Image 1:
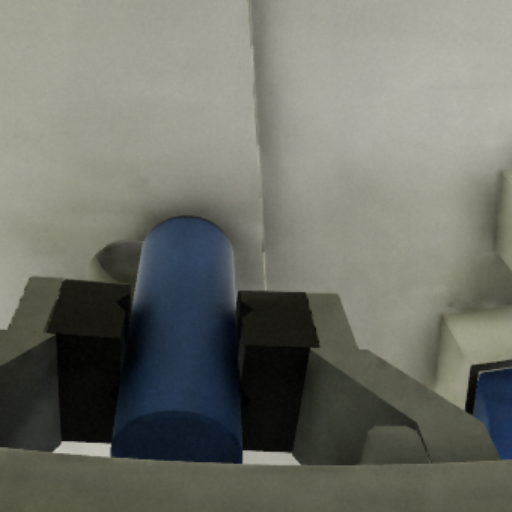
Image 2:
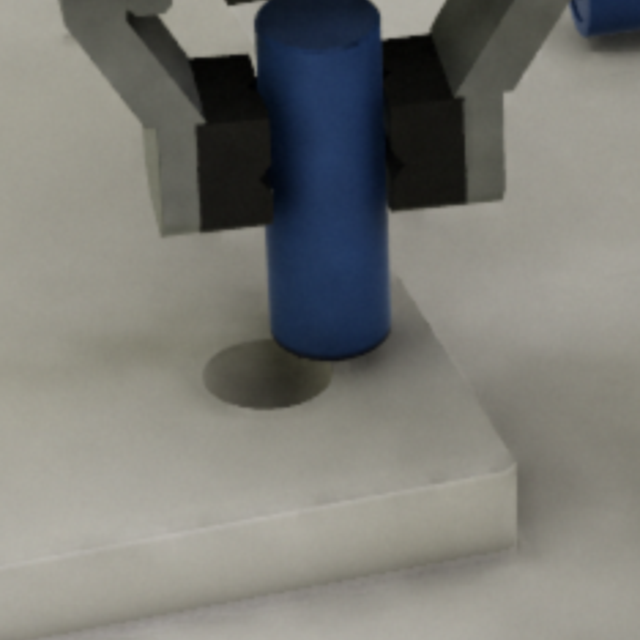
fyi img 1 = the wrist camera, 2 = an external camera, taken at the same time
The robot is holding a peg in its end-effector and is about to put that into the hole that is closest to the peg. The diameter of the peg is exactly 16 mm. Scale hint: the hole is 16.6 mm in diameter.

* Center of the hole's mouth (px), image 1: (132, 282)
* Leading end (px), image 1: (187, 254)
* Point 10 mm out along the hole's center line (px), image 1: (128, 311)
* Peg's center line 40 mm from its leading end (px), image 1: (178, 412)
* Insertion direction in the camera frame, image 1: [-0.05, -0.37, 0.93]
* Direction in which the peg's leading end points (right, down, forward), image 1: [-0.02, -0.43, 0.90]
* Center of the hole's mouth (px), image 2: (267, 373)
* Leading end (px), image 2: (331, 328)
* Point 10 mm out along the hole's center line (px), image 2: (264, 308)
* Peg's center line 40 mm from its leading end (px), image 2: (319, 73)
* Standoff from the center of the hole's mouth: 1.5 mm
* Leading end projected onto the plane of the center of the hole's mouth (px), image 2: (331, 338)
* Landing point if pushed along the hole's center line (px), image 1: (187, 250)

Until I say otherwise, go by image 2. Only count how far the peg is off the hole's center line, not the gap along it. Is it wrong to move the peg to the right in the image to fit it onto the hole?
Yes

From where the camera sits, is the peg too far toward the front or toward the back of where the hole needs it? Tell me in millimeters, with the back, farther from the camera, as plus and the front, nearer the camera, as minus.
+8.2 mm

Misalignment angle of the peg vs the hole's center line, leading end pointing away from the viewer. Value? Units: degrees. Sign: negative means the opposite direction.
4

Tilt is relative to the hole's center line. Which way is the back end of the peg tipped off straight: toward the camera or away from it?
The back end is tipped toward the camera.

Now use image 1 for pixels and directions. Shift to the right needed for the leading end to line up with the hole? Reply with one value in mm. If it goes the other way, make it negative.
-9.3

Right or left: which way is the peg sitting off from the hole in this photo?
right
